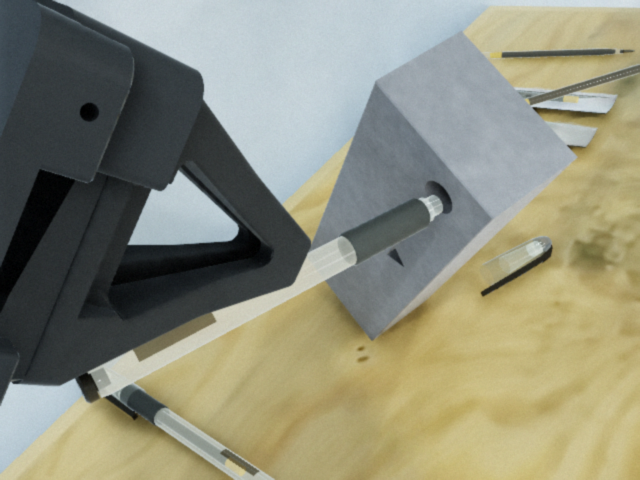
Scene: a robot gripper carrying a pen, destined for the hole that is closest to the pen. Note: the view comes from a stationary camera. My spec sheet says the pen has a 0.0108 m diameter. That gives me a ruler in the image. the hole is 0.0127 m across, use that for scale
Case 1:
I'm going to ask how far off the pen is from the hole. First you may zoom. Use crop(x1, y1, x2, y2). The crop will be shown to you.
crop(360, 150, 510, 300)
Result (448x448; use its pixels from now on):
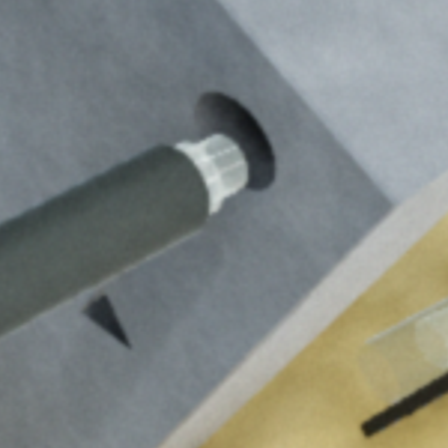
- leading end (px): (226, 162)
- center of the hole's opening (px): (234, 141)
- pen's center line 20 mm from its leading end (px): (88, 234)
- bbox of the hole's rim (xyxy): [194, 91, 276, 190]
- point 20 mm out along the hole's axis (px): (100, 233)
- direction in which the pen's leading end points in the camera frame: [0.81, -0.41, 0.42]
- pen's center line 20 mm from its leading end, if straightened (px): (91, 256)
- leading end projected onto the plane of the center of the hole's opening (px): (245, 149)
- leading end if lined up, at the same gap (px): (215, 154)
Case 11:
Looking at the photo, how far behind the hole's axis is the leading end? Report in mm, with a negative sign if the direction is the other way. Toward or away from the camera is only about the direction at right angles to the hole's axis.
-1.0
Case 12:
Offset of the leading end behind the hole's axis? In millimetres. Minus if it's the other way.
-1.0
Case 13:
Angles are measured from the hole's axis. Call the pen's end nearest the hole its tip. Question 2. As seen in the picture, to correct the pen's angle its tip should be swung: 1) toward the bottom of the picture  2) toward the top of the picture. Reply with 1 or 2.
2
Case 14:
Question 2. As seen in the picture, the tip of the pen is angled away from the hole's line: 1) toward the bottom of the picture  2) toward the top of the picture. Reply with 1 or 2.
1
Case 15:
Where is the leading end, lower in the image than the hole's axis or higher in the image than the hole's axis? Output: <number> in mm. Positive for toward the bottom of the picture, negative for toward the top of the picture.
1.4
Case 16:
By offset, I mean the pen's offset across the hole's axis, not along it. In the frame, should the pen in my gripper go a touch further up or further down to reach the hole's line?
up
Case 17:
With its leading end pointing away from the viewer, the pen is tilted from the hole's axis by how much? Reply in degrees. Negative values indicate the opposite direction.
5.6
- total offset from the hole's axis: 1.7 mm
